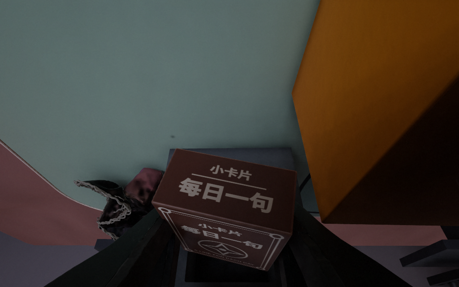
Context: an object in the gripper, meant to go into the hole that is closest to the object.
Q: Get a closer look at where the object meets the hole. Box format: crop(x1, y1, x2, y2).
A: crop(110, 97, 300, 287)
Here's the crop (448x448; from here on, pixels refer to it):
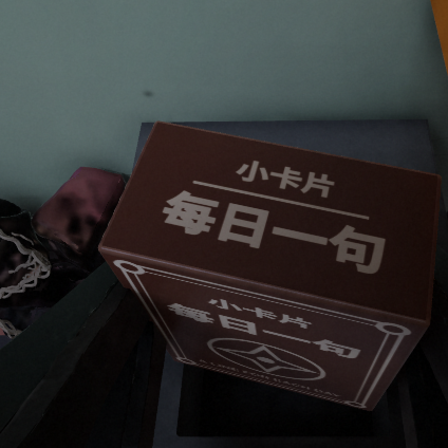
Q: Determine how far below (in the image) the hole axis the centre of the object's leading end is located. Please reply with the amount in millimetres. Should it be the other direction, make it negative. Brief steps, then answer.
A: Leading end at (281, 333), hole at (283, 373)
Gap along the axis ≈ 12.3 mm
Pushed straight in, it lands at (283, 351)
Its miss has a component of 22.3 px up in the image
Scale that way ≈ 4.89 px/mm
Offset = 22.3 / 4.89 = 4.6 mm
Final answer: -4.6
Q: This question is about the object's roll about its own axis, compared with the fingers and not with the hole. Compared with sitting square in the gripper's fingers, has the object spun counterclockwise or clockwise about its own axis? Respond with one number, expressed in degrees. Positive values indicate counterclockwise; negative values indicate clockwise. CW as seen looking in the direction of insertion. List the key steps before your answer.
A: Across its leading end, its midline runs from (188, 311) to (379, 357)
Square in the fingers, that would run from (183, 334) to (379, 333)
So it's rolled about 14° clockwise
Final answer: -14
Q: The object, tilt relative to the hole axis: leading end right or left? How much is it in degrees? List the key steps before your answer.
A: Leading end at (281, 333)
50 mm back along its center line: (276, 226)
If it were straight, that would be at (272, 214)
The difference has a component of 4.2 px right
At about 7.55 px/mm, that's 4.2 / 7.55 = 0.6 mm
Its rear end leans asin(0.6 / 50) = 1° that way, so its leading end points left
Final answer: 1° left
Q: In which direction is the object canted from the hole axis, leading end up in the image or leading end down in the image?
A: up
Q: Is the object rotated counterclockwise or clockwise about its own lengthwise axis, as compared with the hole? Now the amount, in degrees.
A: 13° clockwise
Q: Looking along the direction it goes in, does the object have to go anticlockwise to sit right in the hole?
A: Yes
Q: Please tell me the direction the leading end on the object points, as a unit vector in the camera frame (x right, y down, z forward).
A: [0.01, 0.60, 0.80]
